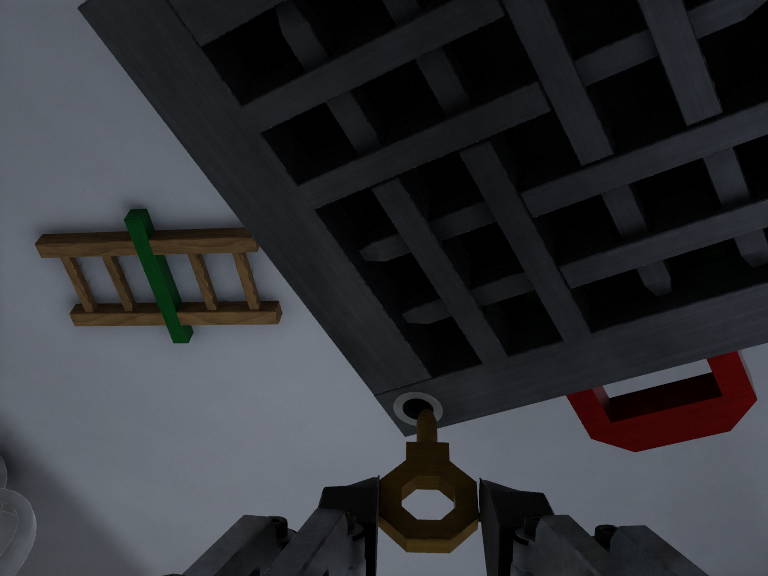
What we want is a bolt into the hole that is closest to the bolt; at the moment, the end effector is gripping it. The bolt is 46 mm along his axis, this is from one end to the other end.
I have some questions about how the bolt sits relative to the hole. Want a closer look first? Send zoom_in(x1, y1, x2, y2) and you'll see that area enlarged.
zoom_in(360, 380, 490, 510)
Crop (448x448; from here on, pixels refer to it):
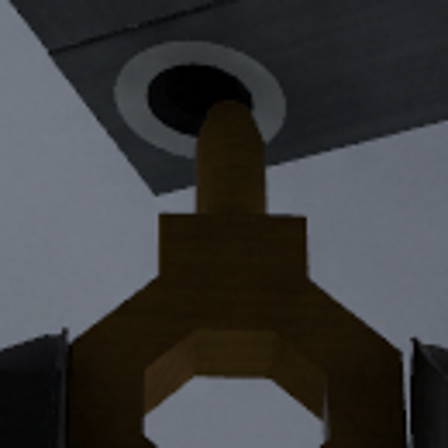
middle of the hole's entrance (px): [199, 100]
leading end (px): [229, 112]
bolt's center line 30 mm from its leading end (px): [234, 401]
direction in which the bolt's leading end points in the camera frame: [0.03, -0.63, 0.77]
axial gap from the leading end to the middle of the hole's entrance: 3.4 mm
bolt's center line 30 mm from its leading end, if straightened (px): [187, 399]
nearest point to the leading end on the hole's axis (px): [195, 130]
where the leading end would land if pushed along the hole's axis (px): [233, 83]
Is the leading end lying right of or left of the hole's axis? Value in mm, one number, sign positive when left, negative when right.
-2.7
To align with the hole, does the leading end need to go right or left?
left
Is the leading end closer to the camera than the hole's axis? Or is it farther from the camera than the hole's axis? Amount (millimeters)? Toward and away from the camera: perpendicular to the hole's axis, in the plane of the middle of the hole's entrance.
closer, 2.9 mm
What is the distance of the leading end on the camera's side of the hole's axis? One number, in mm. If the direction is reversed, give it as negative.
+2.9
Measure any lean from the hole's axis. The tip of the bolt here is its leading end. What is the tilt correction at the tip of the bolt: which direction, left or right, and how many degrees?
Right, 7°
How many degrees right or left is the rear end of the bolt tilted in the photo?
7° right.
